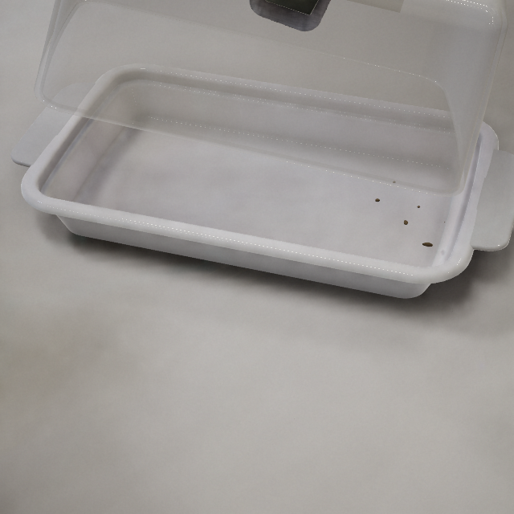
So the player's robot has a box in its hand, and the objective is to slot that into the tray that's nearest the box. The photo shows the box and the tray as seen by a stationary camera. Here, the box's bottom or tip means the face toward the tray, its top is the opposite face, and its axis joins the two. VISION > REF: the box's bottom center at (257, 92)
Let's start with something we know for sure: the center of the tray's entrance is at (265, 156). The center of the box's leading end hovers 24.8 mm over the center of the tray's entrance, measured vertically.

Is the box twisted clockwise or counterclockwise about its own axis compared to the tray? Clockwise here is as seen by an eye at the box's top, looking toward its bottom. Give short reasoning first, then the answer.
Across its bottom, its midline runs from (47, 44) to (461, 138)
Matched to the tray, that would run from (62, 24) to (460, 162)
So it's rolled about 13° counterclockwise
So: counterclockwise
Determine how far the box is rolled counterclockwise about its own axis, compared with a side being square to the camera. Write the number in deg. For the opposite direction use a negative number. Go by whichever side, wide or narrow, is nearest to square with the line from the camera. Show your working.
Across its bottom, its midline runs from (47, 44) to (461, 138)
Square to the camera, that would run from (50, 37) to (462, 145)
So it's rolled about 4° counterclockwise
So: 4
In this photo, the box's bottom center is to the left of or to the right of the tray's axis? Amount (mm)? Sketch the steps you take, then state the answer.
Bottom at (257, 92), tray at (265, 156)
Gap along the axis ≈ 24.8 mm
Pushed straight in, it lands at (257, 150)
Its miss has a component of 8.2 px left
Scale that way ≈ 2.76 px/mm
Offset = 8.2 / 2.76 = 3.0 mm
So: 3.0 mm left
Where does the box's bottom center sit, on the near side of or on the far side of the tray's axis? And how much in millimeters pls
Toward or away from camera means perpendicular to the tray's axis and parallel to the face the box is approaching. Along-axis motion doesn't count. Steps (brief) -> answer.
Bottom at (257, 92), tray at (265, 156)
Gap along the axis ≈ 24.8 mm
Pushed straight in, it lands at (257, 150)
Its miss has a component of 5.1 px to the far side
Scale that way ≈ 1.58 px/mm
Offset = 5.1 / 1.58 = 3.2 mm
So: 3.2 mm to the far side
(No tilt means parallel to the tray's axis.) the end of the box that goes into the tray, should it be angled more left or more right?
right
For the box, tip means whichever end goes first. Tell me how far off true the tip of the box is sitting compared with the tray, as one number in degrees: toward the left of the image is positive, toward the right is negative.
13°
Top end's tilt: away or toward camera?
away
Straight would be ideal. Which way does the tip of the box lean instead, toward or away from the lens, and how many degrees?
Toward the lens, 4°
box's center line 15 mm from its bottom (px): (267, 54)
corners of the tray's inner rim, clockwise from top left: (118, 63), (491, 123), (451, 272), (21, 191)
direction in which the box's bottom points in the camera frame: [-0.22, 0.79, 0.57]
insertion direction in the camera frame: [0.00, 0.77, 0.64]
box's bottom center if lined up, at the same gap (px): (266, 97)
